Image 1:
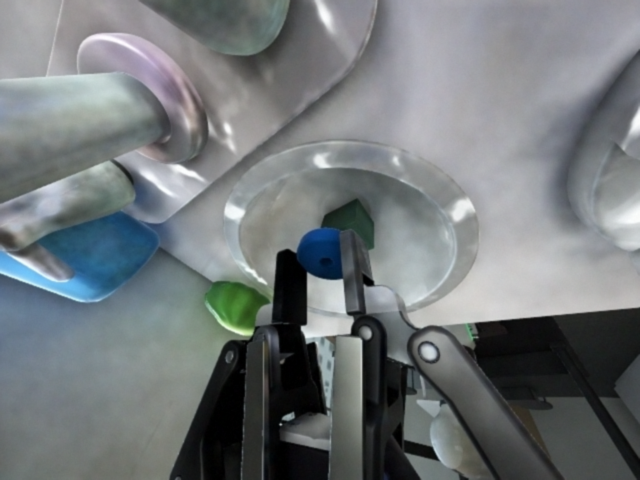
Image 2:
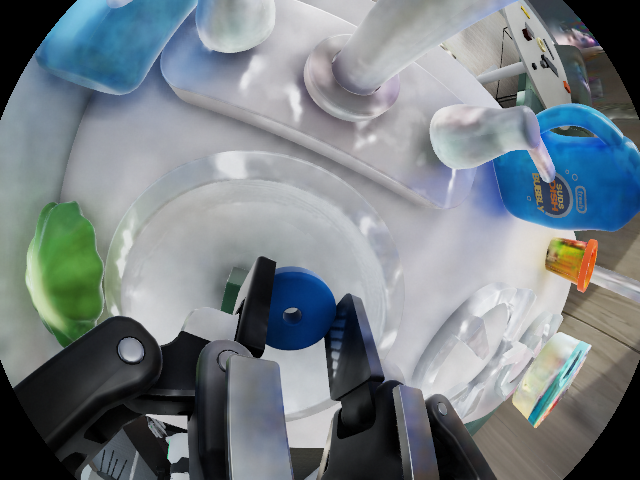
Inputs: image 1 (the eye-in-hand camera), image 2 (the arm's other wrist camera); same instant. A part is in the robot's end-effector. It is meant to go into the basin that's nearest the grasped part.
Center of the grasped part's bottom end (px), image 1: (329, 249)
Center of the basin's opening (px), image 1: (338, 265)
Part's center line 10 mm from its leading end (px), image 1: (326, 262)
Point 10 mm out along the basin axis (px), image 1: (337, 277)
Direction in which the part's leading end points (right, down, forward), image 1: [0.18, -0.69, 0.70]
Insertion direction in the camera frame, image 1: [0.16, -0.69, 0.71]
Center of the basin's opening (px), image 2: (252, 332)
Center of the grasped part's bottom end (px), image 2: (289, 304)
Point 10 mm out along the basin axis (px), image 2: (252, 344)
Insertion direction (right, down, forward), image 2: [-0.23, -0.21, 0.95]
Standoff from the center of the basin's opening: 9.5 mm
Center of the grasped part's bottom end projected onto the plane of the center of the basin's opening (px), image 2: (287, 295)
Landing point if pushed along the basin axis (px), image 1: (331, 238)

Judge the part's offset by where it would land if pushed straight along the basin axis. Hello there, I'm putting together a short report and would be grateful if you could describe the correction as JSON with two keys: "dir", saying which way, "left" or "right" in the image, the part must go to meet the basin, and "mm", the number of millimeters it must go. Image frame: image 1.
{"dir": "right", "mm": 7.2}

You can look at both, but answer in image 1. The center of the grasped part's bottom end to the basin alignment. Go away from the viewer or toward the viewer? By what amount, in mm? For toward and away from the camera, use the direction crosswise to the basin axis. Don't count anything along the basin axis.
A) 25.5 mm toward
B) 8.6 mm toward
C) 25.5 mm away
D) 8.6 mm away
C

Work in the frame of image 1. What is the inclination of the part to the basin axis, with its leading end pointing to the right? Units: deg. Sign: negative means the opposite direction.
1.2

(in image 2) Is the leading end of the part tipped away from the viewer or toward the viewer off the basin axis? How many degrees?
Away, 0.6 deg
